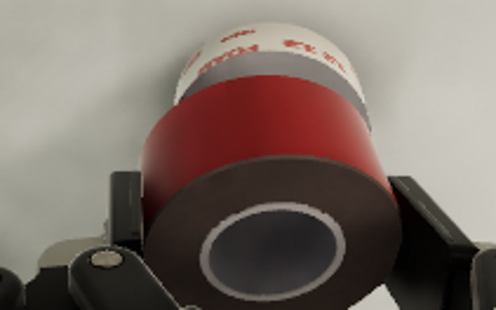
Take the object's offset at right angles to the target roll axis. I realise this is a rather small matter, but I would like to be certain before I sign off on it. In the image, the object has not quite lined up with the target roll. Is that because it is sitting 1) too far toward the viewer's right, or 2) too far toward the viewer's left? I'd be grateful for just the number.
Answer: 2
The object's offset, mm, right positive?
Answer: -3.1 mm
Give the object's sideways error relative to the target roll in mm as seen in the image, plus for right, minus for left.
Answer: -3.1 mm
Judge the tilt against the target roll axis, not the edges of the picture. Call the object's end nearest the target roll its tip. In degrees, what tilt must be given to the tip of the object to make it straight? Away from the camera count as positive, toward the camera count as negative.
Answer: +10°
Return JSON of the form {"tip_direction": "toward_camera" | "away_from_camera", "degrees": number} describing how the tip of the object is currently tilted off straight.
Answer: {"tip_direction": "toward_camera", "degrees": 10}
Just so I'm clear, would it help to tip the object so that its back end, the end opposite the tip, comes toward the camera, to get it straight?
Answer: Yes
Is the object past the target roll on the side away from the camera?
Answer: Yes
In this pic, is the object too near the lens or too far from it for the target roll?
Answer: Too far
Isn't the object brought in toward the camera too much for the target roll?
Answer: No
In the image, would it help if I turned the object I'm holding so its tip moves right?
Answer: Yes
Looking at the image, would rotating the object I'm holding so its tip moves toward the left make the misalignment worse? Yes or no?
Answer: Yes
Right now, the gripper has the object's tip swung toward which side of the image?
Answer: Left
